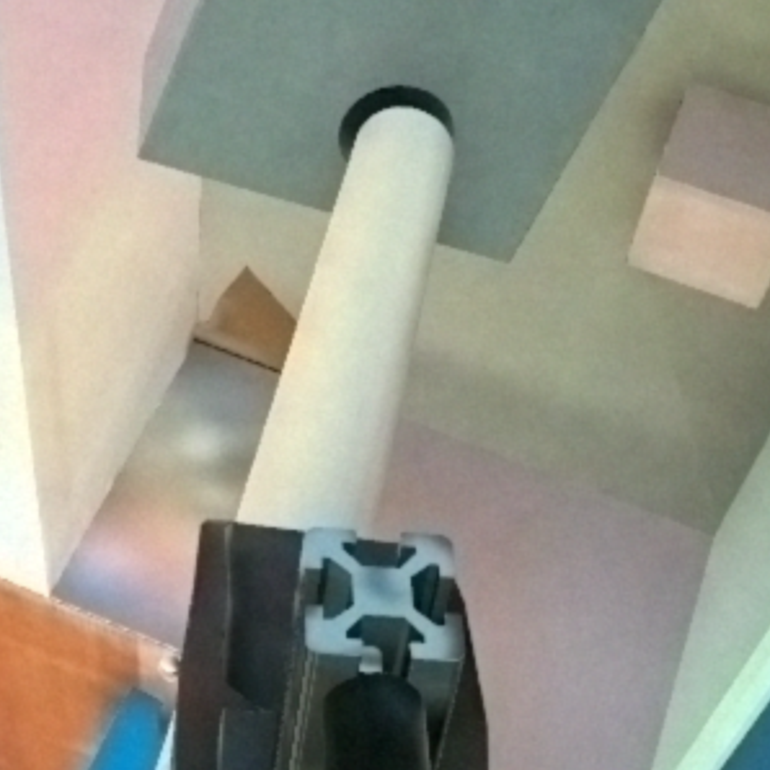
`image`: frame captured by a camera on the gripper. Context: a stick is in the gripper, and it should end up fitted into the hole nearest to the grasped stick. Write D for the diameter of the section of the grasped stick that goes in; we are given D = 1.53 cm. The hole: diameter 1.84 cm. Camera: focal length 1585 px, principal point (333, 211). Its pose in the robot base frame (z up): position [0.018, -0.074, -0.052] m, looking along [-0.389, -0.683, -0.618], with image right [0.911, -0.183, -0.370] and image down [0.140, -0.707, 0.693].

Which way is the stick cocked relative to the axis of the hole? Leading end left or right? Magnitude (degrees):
right, 12°
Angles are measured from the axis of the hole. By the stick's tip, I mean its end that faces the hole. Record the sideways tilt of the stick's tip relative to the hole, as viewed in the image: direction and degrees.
Right, 12°
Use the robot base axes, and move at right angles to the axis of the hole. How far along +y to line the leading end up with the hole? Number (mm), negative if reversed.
-2
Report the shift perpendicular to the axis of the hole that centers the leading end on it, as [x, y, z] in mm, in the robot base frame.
[-0.8, -2.2, 0.7]
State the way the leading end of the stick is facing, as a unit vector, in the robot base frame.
[-0.25, -0.23, -0.94]
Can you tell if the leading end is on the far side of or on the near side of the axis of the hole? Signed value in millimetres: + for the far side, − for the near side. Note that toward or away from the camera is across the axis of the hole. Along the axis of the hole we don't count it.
-2
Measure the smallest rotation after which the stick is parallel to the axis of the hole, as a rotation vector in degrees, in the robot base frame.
[6, 12, -4]
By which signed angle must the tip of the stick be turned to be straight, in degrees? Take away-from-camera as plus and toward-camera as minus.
-7°
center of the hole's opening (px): (396, 135)
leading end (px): (404, 149)
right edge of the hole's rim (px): (454, 125)
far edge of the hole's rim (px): (404, 182)
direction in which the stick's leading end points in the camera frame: [0.17, -0.53, 0.83]
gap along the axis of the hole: 7 mm
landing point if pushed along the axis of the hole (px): (400, 122)
